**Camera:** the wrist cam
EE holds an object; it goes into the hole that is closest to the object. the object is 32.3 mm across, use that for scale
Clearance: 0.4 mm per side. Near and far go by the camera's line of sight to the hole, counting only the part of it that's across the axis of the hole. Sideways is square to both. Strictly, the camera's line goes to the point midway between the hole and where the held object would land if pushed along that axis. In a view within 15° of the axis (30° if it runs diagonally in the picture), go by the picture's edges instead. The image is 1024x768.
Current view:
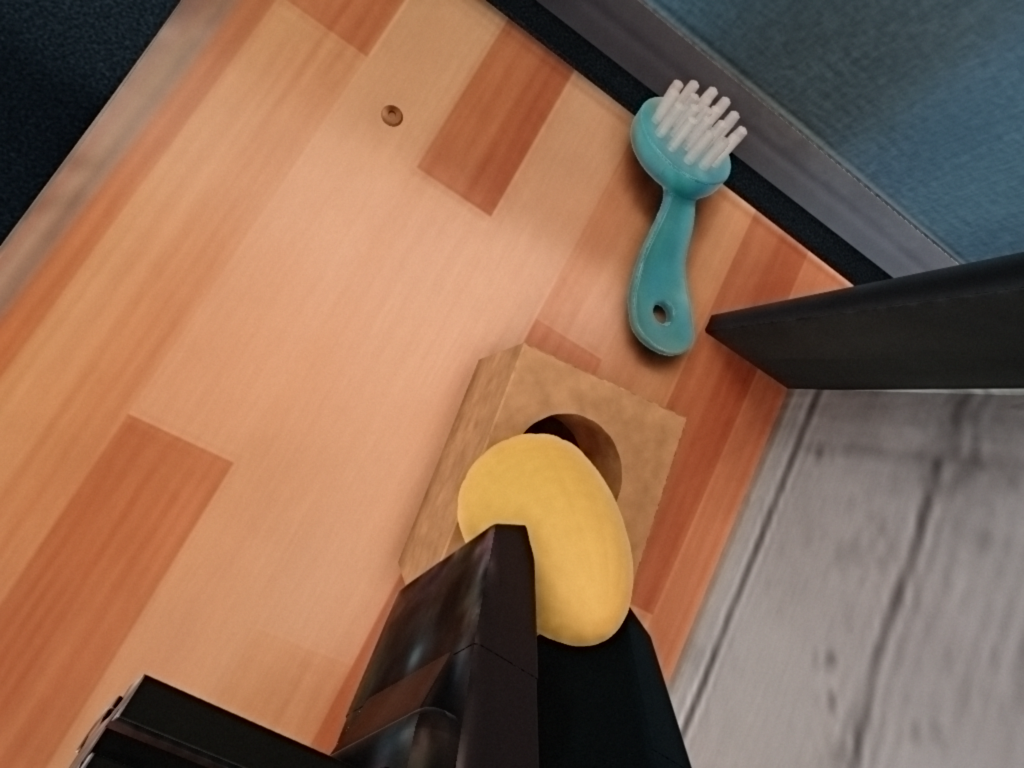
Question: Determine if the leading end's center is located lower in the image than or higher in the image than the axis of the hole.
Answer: Lower
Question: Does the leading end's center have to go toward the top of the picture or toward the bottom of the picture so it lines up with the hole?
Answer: Up
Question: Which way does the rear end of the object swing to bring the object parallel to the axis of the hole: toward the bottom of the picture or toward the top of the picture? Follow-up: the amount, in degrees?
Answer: Up, 15.3°
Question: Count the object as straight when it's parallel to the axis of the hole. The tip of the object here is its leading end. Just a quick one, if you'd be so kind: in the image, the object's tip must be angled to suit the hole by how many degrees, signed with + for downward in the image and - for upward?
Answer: +15.3°
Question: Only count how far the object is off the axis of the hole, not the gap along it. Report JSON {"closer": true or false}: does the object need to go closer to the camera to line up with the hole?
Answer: {"closer": false}
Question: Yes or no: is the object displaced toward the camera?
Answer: Yes
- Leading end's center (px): (529, 502)
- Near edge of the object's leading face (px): (463, 477)
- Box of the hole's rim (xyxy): [506, 413, 621, 540]
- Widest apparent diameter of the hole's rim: 128 px
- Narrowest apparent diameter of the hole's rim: 115 px
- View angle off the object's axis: 28.8°
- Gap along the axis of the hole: 16.6 mm
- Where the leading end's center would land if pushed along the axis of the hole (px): (507, 491)
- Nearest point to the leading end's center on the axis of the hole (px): (594, 485)
